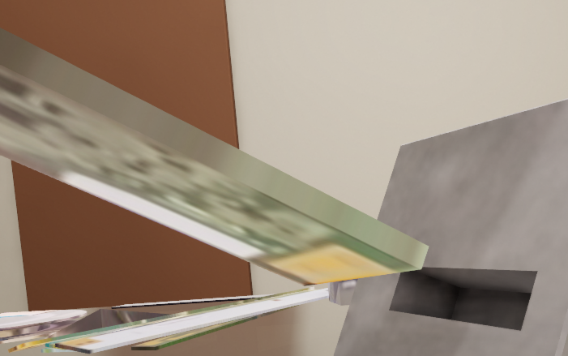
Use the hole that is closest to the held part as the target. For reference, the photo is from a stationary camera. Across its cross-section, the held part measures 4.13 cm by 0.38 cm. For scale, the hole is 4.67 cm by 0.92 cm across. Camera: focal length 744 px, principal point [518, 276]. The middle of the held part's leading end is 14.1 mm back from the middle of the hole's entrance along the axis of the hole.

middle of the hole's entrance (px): [452, 293]
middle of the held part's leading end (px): [361, 269]
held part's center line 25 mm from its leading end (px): [222, 204]
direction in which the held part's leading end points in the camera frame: [0.73, 0.39, 0.55]
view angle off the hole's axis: 62°
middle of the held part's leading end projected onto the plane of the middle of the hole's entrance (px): [431, 294]
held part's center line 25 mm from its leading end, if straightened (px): [215, 218]
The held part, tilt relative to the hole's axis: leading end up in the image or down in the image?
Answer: down
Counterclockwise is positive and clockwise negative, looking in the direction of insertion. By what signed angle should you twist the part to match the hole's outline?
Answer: -7°
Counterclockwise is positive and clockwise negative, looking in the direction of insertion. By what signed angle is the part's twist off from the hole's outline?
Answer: +7°
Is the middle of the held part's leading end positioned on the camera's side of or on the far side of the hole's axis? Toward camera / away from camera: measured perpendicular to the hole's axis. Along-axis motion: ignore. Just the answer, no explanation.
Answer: far side
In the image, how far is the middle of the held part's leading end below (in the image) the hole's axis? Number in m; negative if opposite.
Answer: 0.0014
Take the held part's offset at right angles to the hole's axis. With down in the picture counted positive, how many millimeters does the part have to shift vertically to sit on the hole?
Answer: -1.4 mm
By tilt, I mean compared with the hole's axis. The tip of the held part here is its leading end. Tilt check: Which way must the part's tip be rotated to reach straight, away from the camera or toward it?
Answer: The tip must be rotated 2° toward the camera.
